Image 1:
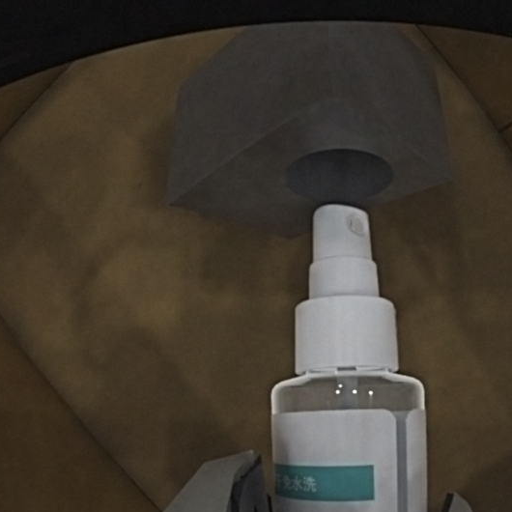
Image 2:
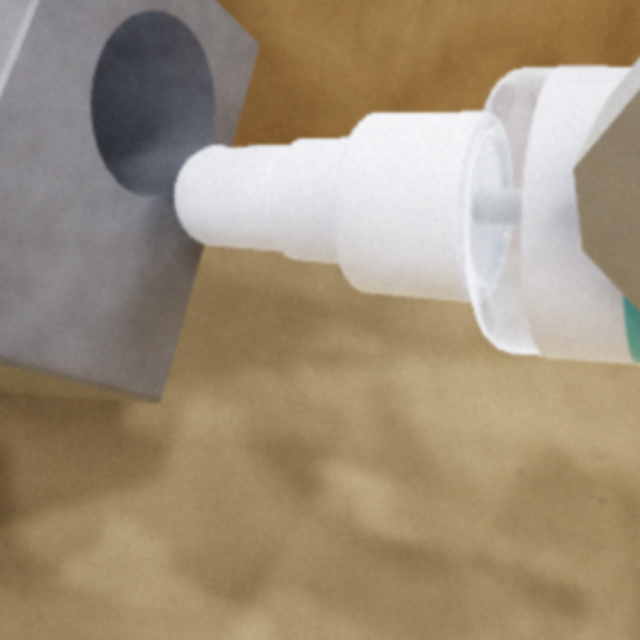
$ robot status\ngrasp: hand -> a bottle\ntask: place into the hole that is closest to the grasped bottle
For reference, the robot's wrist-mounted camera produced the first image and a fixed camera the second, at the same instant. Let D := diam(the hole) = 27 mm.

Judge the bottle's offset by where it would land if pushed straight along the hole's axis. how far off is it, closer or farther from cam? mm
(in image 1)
farther, 14.8 mm
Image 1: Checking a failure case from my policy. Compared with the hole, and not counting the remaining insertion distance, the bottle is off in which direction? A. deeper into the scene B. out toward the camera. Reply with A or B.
A
